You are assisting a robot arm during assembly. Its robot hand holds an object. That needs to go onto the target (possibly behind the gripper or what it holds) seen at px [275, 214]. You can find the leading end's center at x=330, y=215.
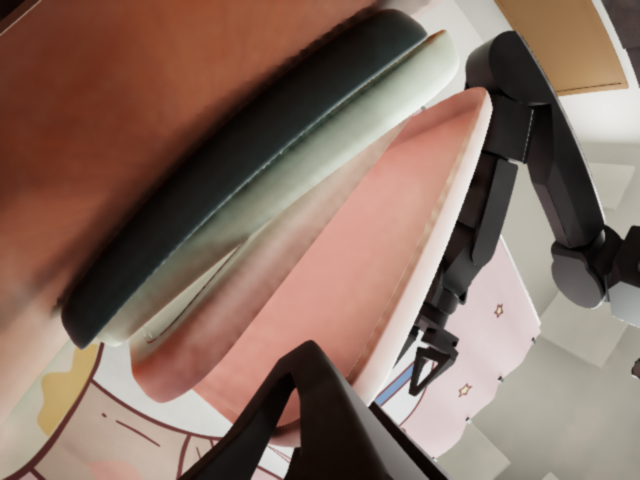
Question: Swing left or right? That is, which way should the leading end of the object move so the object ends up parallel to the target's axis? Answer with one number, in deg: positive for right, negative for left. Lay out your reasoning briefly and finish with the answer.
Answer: Leading end at x=330, y=215
10 mm back along its center line: x=341, y=228
If it were straight, that would be at x=340, y=228
The difference has a component of 0.2 px right
At about 1.71 px/mm, that's 0.2 / 1.71 = 0.1 mm
Its rear end leans asin(0.1 / 10) = 1° that way, so its leading end points left
Answer: 1
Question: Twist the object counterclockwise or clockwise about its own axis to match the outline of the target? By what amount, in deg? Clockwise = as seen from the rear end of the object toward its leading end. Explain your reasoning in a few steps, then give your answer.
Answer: Across its leading end, its midline runs from x=197, y=394 to x=400, y=122
Matched to the target, that would run from x=193, y=391 to x=406, y=119
So it's rolled about 3° clockwise
Answer: 3° counterclockwise
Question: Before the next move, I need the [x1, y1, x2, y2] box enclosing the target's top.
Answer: [136, 75, 445, 433]
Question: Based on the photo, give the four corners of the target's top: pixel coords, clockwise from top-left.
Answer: x=308, y=155, x=445, y=75, x=164, y=433, x=136, y=343
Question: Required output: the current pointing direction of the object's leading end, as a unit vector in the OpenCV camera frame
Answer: [-0.64, -0.70, -0.31]
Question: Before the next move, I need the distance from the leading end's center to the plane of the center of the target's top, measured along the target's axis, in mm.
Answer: 18.4
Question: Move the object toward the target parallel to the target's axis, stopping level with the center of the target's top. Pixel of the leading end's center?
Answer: x=309, y=191
